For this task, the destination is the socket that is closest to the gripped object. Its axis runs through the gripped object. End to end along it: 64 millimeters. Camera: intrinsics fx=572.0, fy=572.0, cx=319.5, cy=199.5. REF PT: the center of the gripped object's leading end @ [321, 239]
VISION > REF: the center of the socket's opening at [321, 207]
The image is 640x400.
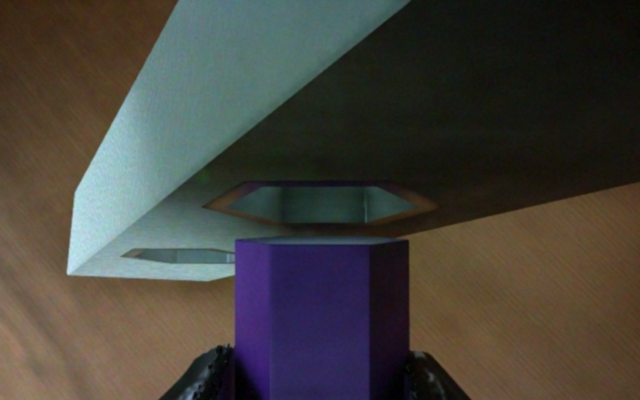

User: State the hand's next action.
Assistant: Swing the gripped object's back end 12 deg toward the viewer, pivoting on its leading end. Move the gripped object 6.3 mm toward the viewer. Then slide it straight in.
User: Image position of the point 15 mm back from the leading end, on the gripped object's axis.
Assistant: [321, 331]
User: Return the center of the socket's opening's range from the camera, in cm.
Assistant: 8.9 cm
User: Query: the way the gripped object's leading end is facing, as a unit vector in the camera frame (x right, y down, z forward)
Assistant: [0.00, -1.00, 0.01]
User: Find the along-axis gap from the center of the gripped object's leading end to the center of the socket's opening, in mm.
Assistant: 4.0
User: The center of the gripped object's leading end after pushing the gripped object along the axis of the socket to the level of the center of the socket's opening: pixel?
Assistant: [321, 215]
